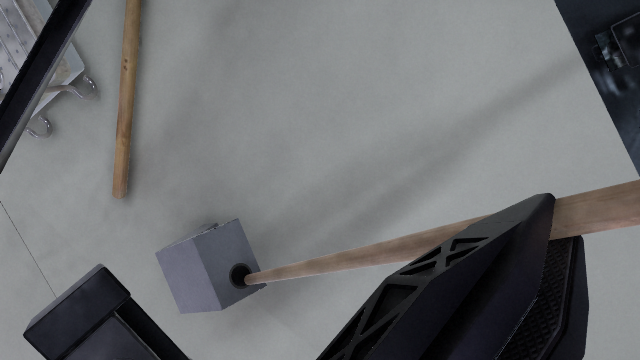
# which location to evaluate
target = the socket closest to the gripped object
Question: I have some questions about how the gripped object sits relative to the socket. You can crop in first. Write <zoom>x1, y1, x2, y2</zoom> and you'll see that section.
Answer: <zoom>200, 220, 300, 320</zoom>
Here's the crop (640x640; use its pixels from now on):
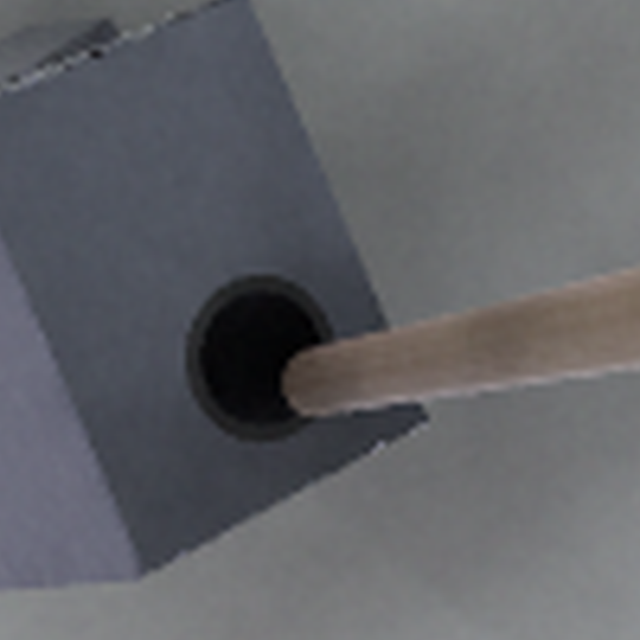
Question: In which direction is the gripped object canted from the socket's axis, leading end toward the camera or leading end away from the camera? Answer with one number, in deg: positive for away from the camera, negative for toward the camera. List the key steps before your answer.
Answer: If it were straight, the gripped object would be seen about 26° from end-on
It's seen about 26° from end-on
Its tail end leans 26 - 26 = 0°
So: 0
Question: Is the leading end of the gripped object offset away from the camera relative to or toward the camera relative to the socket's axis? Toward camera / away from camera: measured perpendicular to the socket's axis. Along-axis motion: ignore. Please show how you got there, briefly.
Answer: Leading end at (310, 382), socket at (262, 358)
Gap along the axis ≈ 3.5 mm
Pushed straight in, it lands at (289, 386)
Its miss has a component of 22.5 px away from the camera
Scale that way ≈ 12.32 px/mm
Offset = 22.5 / 12.32 = 1.8 mm
So: away
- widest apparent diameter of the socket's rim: 135 px
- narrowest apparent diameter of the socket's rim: 121 px
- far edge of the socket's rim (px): (322, 346)
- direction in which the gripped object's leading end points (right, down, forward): [-0.55, 0.24, 0.80]
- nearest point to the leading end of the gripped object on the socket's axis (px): (282, 353)
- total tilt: 1 deg
